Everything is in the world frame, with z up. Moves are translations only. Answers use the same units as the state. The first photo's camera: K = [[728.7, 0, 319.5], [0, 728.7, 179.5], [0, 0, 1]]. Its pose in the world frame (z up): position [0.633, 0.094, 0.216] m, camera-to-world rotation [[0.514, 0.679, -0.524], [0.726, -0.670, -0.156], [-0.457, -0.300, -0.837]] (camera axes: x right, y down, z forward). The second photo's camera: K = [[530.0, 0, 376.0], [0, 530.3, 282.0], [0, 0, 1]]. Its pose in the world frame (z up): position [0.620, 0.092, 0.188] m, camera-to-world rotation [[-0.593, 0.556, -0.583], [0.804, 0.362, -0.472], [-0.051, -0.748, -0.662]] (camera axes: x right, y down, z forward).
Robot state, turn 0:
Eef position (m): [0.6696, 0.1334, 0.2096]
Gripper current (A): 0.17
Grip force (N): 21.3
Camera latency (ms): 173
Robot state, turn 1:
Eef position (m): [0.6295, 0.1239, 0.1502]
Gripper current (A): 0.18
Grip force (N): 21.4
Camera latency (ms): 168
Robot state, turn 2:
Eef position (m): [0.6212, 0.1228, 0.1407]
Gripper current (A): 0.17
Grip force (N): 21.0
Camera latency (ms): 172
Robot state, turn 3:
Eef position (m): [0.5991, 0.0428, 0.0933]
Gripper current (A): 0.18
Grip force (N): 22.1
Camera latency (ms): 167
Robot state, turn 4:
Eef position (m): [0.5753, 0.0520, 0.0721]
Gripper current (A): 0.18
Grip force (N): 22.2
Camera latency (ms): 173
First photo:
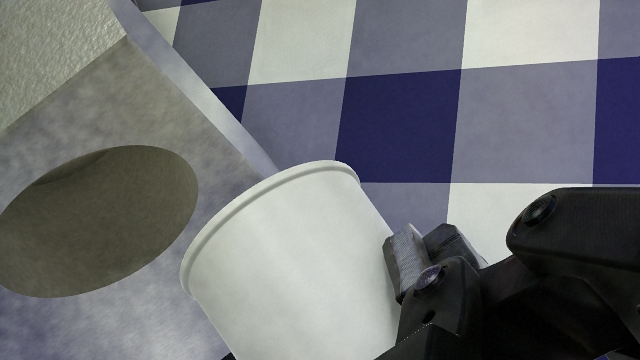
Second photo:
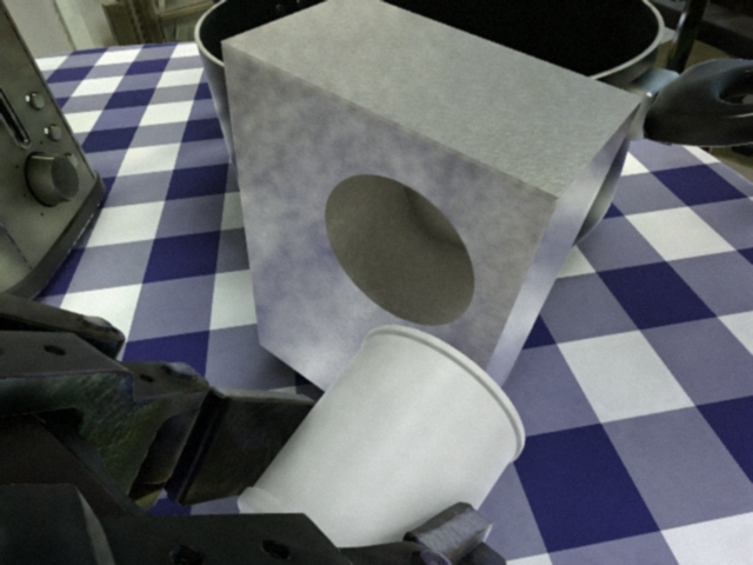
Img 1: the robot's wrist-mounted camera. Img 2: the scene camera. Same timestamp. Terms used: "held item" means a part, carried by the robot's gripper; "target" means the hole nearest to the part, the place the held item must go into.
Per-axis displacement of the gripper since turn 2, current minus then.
[-0.0459, -0.0708, -0.0686]
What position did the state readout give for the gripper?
[0.5753, 0.0520, 0.0721]
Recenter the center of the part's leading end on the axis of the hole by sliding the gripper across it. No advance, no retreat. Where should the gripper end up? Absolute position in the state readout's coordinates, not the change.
[0.5753, 0.0253, 0.0913]
